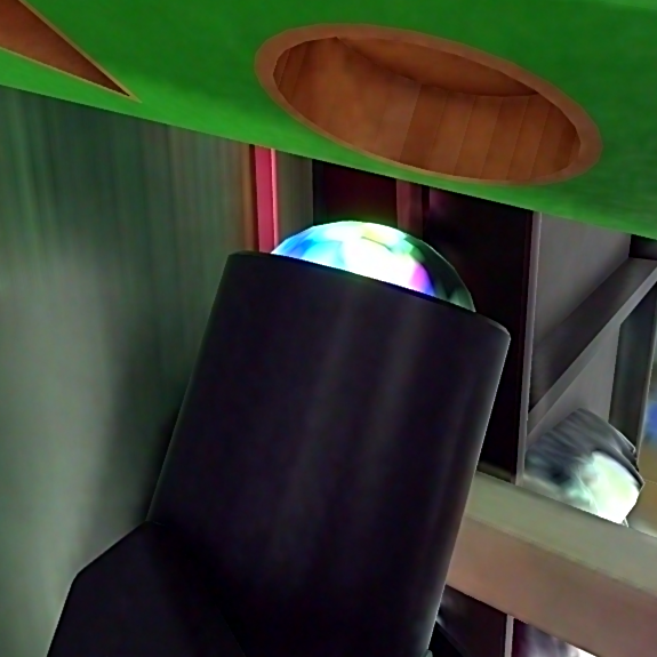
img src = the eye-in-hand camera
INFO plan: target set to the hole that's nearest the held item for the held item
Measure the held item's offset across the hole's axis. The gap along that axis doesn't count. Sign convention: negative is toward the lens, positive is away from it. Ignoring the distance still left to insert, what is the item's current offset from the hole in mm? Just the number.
6
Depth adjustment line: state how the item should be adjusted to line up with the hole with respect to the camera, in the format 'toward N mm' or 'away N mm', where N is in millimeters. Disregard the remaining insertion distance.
toward 6 mm
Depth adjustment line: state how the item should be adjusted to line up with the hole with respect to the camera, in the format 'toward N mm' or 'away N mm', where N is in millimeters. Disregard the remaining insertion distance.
toward 6 mm
